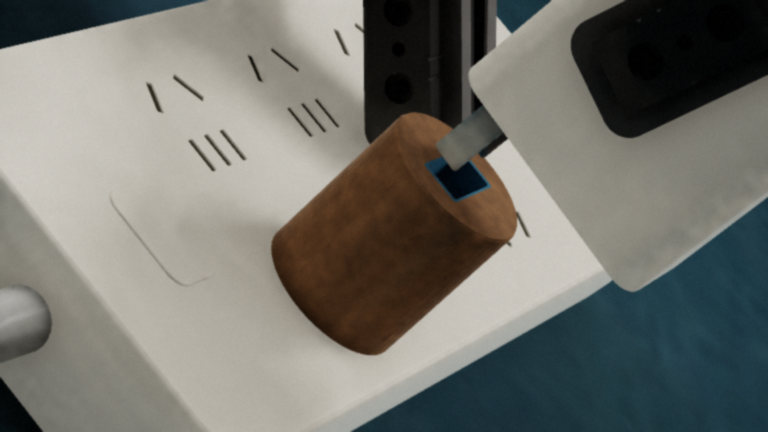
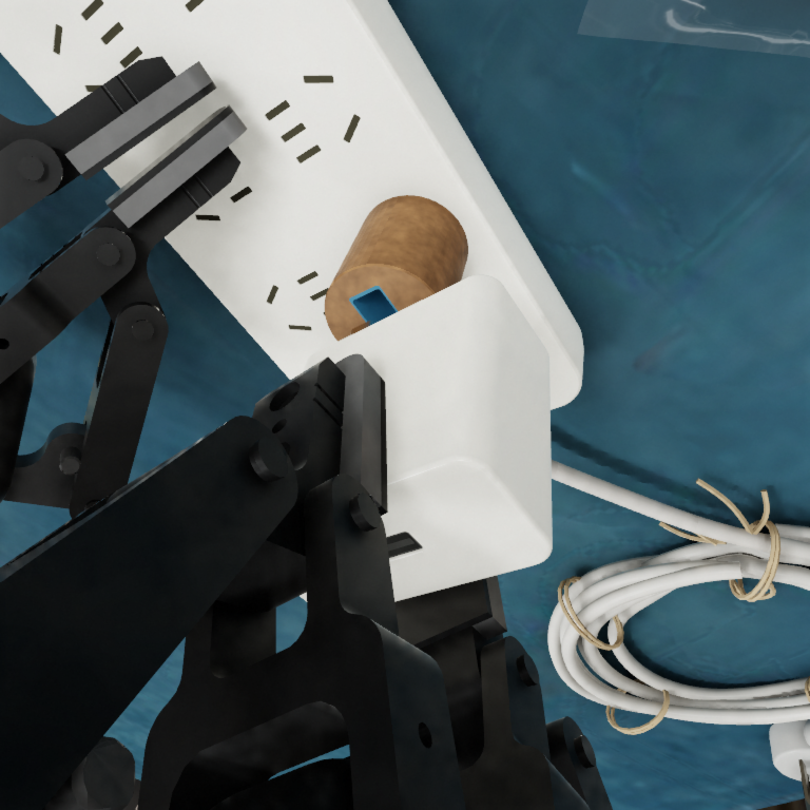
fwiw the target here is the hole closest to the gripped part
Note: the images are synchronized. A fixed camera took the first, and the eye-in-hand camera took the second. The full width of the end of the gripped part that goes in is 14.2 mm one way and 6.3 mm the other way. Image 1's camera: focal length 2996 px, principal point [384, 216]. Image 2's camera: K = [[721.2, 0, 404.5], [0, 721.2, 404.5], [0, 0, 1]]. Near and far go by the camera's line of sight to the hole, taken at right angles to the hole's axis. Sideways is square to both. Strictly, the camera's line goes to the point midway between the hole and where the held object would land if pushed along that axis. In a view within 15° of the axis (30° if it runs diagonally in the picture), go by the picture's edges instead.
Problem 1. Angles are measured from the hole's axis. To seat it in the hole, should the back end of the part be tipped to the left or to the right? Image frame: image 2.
left

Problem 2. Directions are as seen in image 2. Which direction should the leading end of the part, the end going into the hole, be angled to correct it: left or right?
right

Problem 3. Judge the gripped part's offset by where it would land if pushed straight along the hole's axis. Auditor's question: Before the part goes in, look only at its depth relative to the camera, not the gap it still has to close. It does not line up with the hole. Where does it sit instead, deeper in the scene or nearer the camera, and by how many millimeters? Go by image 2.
Deeper in the scene, 4.0 mm

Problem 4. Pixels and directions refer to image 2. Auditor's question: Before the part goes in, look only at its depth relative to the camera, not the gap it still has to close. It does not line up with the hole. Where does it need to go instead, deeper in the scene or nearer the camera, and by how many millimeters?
Nearer the camera, 4.0 mm

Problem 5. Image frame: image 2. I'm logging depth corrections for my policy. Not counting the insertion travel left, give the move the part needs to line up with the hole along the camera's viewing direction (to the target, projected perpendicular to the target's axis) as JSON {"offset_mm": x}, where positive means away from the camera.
{"offset_mm": -4.0}
